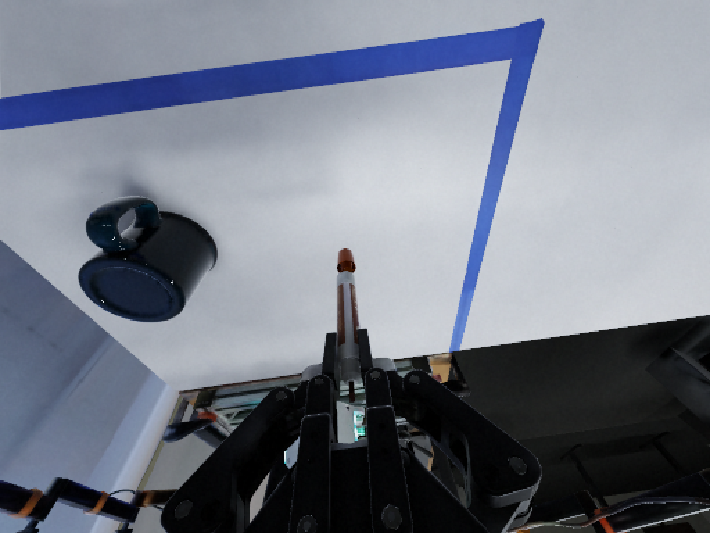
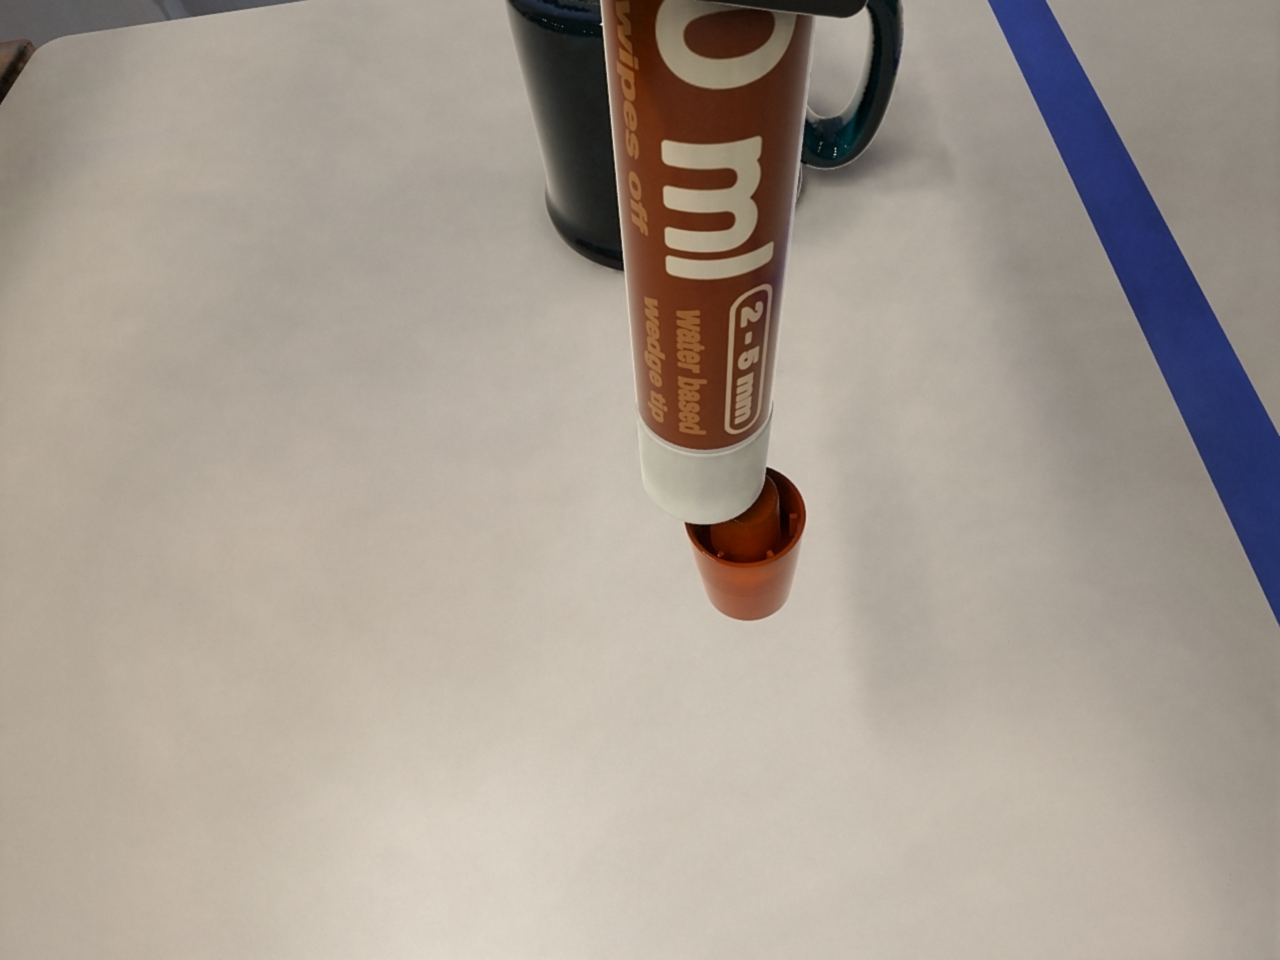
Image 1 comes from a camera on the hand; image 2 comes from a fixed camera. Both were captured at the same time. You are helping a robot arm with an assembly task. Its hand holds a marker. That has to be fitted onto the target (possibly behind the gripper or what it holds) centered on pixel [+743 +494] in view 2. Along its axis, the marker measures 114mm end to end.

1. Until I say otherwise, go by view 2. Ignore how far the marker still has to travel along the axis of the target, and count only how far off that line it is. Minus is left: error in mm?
-5 mm
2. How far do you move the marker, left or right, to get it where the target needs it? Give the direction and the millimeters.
5 mm right
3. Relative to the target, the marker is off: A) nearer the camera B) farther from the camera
B
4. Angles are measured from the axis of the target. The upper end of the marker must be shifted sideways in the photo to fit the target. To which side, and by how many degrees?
Left, 4.1°
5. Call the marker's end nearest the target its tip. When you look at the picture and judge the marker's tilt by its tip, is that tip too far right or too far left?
The tip is too far left.
